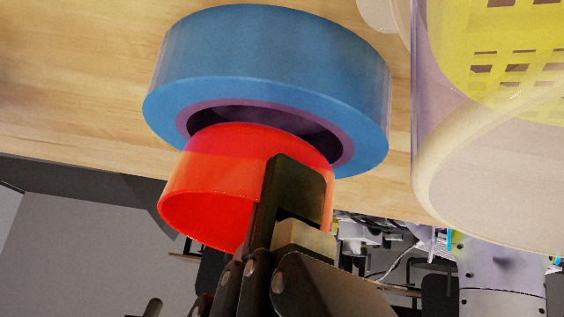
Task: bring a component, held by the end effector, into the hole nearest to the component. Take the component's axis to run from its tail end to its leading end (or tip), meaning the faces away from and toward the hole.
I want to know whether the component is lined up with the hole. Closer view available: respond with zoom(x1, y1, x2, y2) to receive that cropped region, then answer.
zoom(120, 37, 400, 317)
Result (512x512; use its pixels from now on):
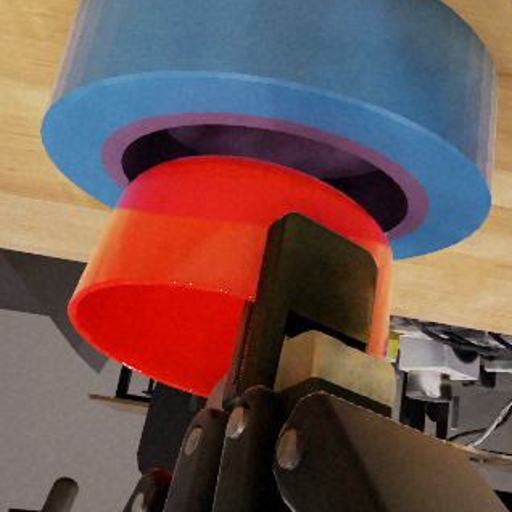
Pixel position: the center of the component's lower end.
(259, 228)
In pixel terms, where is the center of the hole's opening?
(264, 194)
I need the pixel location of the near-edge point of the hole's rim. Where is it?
(275, 130)
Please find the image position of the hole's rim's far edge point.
(256, 237)
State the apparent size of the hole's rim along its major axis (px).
290 px
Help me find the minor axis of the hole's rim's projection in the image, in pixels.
109 px
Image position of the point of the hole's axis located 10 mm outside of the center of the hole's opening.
(257, 231)
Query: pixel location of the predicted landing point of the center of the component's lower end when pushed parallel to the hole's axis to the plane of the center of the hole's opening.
(264, 198)
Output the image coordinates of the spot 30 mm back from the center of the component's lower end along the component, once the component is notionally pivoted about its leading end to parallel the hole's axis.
(238, 345)
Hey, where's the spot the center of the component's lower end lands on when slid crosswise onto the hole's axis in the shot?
(259, 224)
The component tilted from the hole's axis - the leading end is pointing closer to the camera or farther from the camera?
farther
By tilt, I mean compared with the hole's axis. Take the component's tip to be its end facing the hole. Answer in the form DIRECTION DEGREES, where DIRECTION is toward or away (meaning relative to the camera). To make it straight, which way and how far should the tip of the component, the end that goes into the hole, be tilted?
toward 10.1
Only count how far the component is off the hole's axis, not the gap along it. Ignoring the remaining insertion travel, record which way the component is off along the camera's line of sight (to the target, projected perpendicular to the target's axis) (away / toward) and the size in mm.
Away, 3 mm
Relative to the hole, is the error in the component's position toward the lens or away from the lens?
Away from the lens
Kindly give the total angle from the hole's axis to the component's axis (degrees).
11.0°
